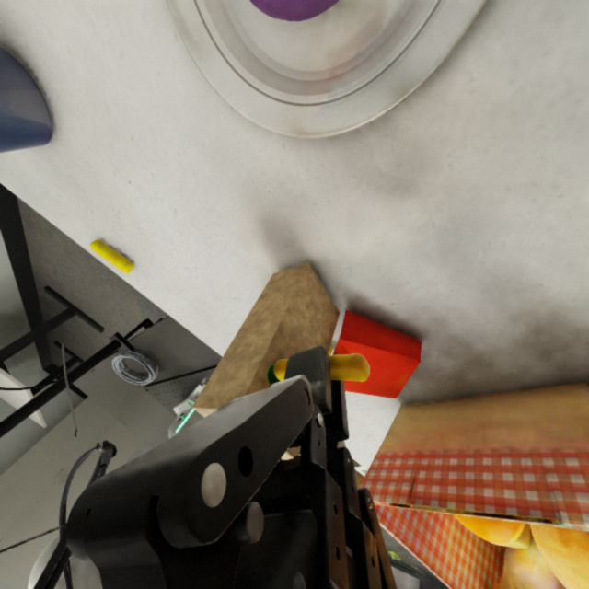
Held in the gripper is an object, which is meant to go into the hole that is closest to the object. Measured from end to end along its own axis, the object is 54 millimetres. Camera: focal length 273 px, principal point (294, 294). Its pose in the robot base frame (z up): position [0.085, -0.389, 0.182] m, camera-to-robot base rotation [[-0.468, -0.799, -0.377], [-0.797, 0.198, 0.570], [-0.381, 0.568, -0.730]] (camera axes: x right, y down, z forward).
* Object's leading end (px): (278, 371)
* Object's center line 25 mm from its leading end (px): (314, 369)
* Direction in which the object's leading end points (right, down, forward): [-0.79, 0.19, 0.58]
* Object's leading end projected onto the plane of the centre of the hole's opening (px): (277, 371)
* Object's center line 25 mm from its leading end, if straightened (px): (314, 369)
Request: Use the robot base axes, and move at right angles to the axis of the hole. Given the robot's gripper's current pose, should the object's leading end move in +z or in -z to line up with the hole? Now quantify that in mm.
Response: 3.4 mm +z
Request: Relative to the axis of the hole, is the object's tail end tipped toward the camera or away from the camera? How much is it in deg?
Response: 1° toward
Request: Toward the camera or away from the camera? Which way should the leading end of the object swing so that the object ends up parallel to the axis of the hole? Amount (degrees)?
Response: 1° toward
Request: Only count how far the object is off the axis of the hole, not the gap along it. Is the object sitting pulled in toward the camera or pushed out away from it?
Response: Pushed out away from the camera, 1.5 mm.
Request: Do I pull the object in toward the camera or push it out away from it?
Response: Pull it in toward the camera, 1.5 mm.
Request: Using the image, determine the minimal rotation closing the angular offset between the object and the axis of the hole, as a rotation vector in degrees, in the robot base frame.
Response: [1, 0, 0]
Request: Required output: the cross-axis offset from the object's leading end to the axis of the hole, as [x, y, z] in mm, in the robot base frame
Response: [-1.2, 0.0, 3.4]
